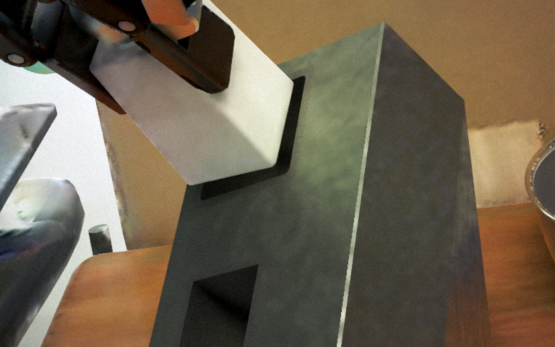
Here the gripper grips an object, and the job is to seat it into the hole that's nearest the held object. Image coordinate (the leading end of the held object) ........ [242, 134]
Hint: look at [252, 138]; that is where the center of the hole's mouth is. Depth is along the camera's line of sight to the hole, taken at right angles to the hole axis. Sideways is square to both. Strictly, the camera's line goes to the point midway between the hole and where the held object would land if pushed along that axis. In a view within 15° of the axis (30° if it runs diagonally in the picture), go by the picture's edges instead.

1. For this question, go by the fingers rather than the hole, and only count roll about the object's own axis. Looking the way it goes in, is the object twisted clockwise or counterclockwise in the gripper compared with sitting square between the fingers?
It's twisted counterclockwise in the gripper.
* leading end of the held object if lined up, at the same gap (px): [246, 133]
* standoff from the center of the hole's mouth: 0.32 cm
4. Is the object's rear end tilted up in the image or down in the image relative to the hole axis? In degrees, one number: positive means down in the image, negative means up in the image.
-7
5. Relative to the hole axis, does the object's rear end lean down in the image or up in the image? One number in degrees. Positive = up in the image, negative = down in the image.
7
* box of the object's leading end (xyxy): [188, 81, 295, 187]
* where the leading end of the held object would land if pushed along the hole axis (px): [248, 139]
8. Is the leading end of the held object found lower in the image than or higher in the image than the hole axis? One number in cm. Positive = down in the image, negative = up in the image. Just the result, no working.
0.12
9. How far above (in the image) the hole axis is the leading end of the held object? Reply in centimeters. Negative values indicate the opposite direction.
-0.12
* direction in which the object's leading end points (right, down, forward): [0.53, 0.56, 0.63]
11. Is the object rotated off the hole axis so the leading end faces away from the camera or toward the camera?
away
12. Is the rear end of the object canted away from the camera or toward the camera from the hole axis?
toward
